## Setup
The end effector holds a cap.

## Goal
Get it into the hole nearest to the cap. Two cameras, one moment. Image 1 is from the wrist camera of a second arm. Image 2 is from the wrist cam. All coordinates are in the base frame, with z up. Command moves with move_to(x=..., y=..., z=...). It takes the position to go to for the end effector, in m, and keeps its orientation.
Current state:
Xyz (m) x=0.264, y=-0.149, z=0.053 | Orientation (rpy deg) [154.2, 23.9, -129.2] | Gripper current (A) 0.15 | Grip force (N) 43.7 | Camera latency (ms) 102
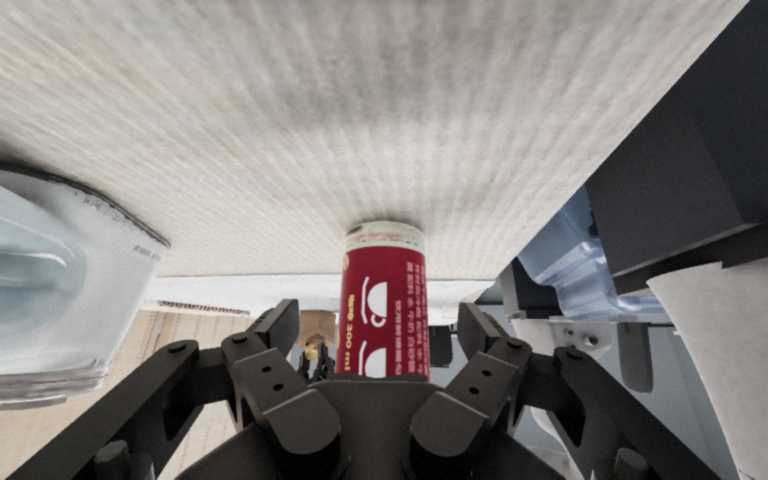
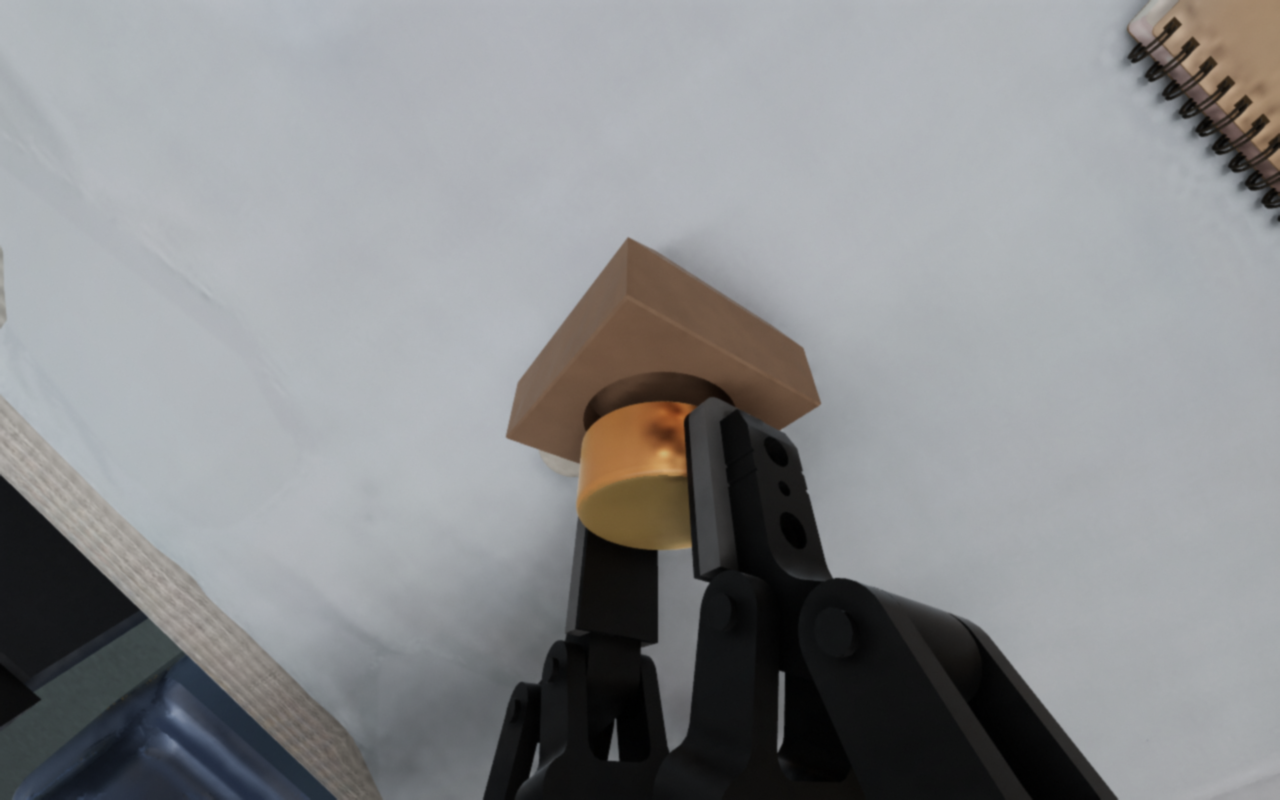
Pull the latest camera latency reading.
102 ms

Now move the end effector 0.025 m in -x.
move_to(x=0.239, y=-0.149, z=0.053)
